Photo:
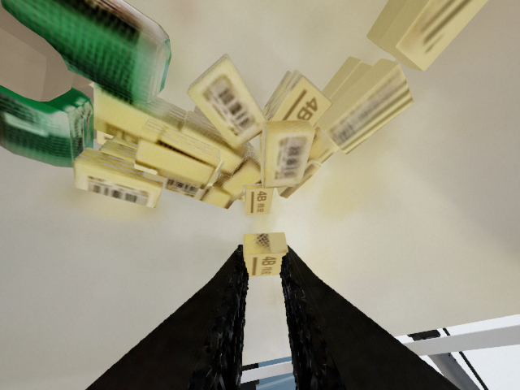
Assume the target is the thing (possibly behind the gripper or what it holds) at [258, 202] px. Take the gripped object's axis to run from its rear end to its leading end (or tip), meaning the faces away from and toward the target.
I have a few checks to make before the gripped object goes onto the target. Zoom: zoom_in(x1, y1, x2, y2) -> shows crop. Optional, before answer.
zoom_in(180, 130, 330, 280)
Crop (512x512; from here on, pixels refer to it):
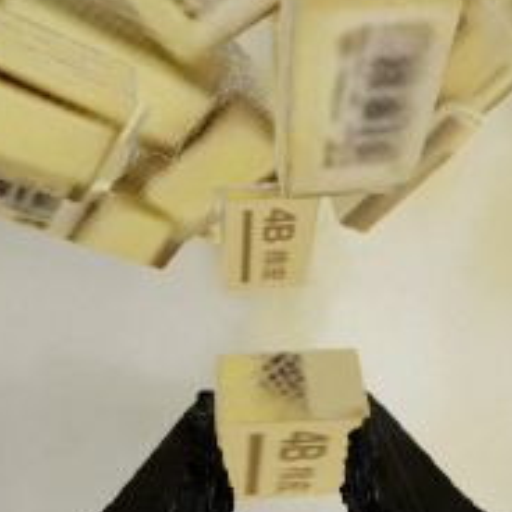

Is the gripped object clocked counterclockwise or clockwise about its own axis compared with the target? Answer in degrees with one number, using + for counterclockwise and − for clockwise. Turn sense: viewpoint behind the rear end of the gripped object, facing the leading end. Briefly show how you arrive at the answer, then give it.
Across its leading end, its midline runs from x=215, y=401 to x=342, y=394
Matched to the target, that would run from x=215, y=401 to x=342, y=394
So it's rolled about 0°
So: 0

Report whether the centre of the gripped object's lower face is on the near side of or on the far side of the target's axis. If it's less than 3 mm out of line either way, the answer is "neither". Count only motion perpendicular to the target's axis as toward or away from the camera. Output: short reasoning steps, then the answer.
Leading end at x=279, y=398, target at x=268, y=247
Gap along the axis ≈ 29.6 mm
Pushed straight on, it lands at x=258, y=262
Its miss has a component of 12.8 px to the far side
Scale that way ≈ 3.22 px/mm
Offset = 12.8 / 3.22 = 4.0 mm
So: Far side

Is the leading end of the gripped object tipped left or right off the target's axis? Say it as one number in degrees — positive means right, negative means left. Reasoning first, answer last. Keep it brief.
Leading end at x=279, y=398
10 mm back along its center line: x=285, y=458
If it were straight, that would be at x=289, y=457
The difference has a component of 3.5 px left
At about 6.48 px/mm, that's 3.5 / 6.48 = 0.5 mm
Its rear end leans asin(0.5 / 10) = 3° that way, so its leading end points right
So: 3

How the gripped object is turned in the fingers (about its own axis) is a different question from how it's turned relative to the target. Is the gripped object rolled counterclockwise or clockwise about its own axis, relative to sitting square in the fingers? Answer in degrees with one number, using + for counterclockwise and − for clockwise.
-5

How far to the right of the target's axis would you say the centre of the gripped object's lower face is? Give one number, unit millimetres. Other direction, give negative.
-2.4

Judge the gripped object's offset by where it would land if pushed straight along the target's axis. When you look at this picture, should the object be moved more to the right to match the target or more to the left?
right

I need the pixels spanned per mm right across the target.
5.1

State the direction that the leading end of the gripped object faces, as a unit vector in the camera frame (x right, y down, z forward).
[-0.08, -0.73, 0.68]

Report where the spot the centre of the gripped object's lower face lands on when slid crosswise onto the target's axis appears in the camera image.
x=292, y=384
